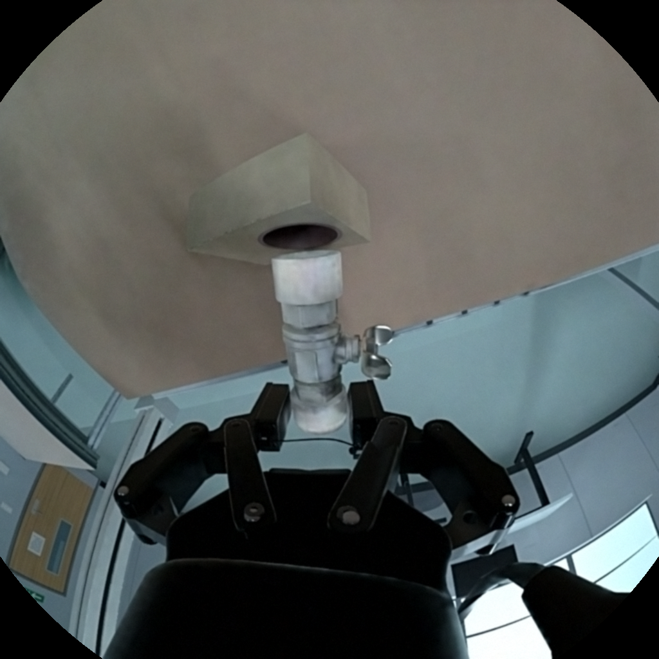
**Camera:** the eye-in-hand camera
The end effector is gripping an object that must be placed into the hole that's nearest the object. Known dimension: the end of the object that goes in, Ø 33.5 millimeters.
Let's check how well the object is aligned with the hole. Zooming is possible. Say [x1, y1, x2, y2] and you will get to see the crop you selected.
[90, 180, 440, 530]
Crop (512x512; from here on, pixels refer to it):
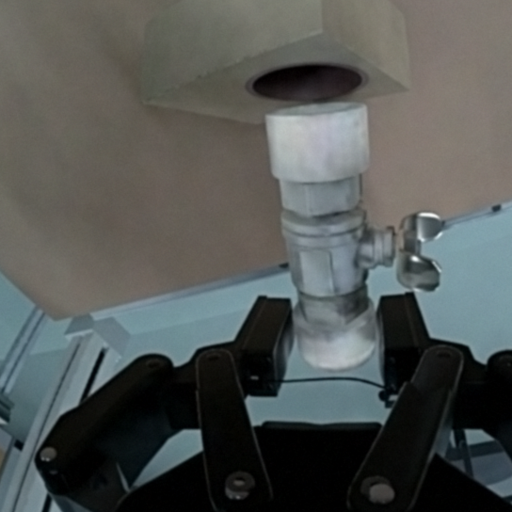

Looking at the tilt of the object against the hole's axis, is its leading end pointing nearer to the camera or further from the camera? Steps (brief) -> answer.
If it were straight, the object would be seen about 75° from end-on
It's seen about 97° from end-on
Its rear end leans 97 - 75 = 22° further from the camera, so its leading end points nearer to the camera
Answer: Nearer

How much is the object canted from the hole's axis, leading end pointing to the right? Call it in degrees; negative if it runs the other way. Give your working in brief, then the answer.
Leading end at (315, 107)
50 mm back along its center line: (327, 244)
If it were straight, that would be at (326, 259)
The difference has a component of 2.7 px to the right
At about 2.88 px/mm, that's 2.7 / 2.88 = 0.9 mm
Its rear end leans asin(0.9 / 50) = 1° that way, so its leading end points to the left
Answer: -1

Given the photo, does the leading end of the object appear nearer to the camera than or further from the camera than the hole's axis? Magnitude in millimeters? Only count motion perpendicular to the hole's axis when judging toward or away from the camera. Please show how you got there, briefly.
Leading end at (315, 107), hole at (307, 84)
Gap along the axis ≈ 7.2 mm
Pushed straight in, it lands at (314, 87)
Its miss has a component of 3.4 px further from the camera
Scale that way ≈ 0.93 px/mm
Offset = 3.4 / 0.93 = 3.7 mm
Answer: 3.7 mm further
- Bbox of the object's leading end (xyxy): [265, 101, 366, 116]
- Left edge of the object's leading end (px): (265, 112)
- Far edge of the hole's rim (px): (308, 99)
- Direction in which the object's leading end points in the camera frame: [-0.06, -0.92, -0.39]
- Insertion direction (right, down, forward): [-0.07, -1.00, -0.02]
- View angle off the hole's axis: 72°
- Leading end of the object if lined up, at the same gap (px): (308, 105)
